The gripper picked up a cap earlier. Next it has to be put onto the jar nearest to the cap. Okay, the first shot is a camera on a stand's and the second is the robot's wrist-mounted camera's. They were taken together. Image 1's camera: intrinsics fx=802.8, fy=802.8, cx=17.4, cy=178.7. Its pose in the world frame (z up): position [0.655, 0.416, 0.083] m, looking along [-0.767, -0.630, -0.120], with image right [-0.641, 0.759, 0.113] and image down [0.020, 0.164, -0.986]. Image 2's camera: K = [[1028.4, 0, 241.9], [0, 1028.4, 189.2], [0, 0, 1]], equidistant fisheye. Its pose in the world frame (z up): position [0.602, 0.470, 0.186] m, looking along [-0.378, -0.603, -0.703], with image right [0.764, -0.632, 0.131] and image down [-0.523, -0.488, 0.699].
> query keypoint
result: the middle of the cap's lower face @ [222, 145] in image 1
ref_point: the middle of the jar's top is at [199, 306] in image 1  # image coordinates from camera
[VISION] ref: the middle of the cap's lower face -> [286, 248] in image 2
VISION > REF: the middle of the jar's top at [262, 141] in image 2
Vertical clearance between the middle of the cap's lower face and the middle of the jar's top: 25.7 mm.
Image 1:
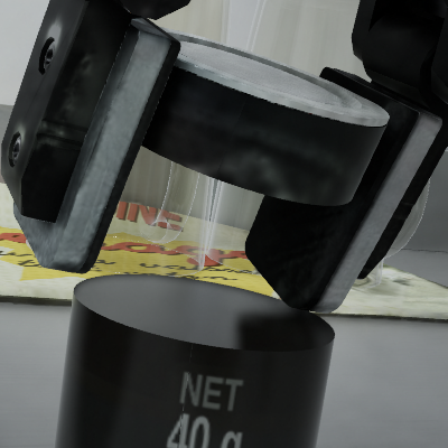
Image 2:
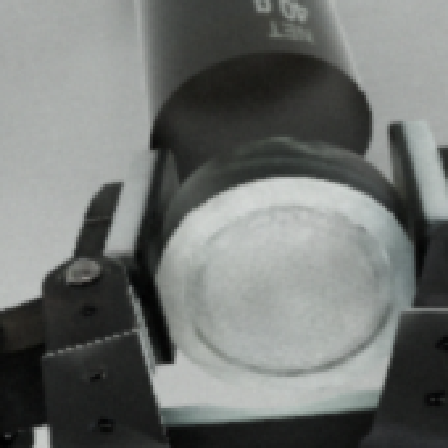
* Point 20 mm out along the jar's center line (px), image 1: [217, 182]
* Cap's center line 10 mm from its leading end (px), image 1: [246, 85]
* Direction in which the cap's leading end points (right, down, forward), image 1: [-0.28, 0.90, 0.33]
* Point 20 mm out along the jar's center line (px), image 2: [279, 222]
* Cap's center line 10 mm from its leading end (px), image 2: [288, 285]
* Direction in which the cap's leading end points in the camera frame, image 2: [0.01, -0.51, 0.86]
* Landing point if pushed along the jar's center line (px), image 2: [263, 142]
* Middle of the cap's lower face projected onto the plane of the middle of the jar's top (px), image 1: [198, 306]
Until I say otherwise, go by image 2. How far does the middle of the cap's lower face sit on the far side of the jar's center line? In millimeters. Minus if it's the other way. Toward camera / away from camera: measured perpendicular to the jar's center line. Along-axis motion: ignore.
0.1
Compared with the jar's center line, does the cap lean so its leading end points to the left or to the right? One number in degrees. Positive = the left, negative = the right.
-5
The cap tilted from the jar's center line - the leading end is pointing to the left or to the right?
Right
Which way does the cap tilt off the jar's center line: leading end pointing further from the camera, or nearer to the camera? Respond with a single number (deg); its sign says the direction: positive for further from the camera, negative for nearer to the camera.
15
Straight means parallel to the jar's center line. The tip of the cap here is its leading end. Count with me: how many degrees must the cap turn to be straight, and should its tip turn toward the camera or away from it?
15 degrees, toward the camera.
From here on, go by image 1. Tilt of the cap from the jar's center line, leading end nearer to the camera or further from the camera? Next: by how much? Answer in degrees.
Further, 10 degrees
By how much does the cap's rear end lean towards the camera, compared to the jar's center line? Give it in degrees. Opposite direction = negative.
10
